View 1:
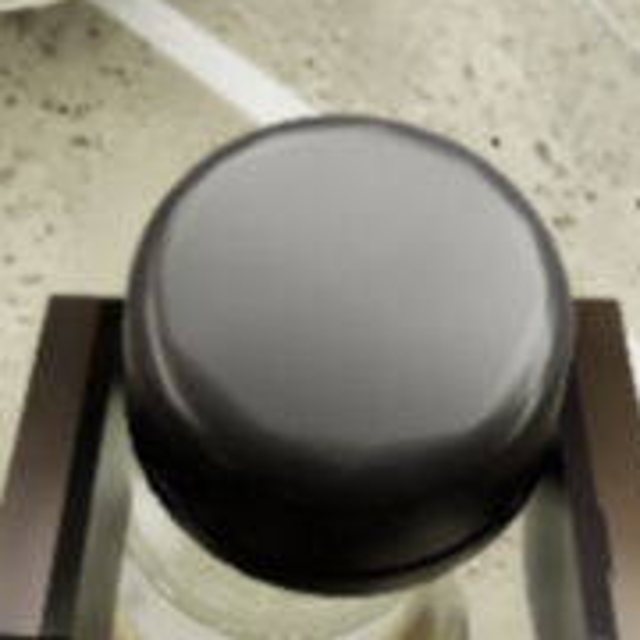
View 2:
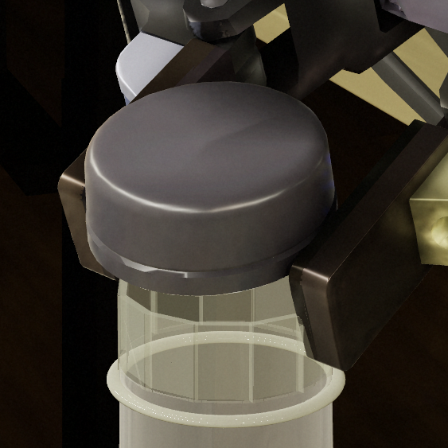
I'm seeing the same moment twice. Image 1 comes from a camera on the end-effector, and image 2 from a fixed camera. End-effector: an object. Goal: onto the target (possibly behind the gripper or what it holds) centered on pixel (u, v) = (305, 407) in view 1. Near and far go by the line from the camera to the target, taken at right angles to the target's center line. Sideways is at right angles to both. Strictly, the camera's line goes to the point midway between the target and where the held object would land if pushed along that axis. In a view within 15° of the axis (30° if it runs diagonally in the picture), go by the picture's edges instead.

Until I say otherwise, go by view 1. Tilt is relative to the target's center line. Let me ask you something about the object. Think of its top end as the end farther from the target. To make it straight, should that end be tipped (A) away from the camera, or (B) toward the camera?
B
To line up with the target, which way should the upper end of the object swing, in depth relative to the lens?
Toward the lens
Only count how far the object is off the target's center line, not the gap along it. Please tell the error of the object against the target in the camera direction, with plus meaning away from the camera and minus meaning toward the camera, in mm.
+0.9 mm
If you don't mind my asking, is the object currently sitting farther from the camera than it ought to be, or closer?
farther
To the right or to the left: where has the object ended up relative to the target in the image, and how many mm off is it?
To the right, 2.0 mm
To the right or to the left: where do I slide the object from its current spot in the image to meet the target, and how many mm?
To the left, 2.0 mm
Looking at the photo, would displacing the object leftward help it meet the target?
Yes
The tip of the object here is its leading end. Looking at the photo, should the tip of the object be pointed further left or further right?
It should be pointed further left.
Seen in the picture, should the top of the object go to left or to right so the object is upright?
right
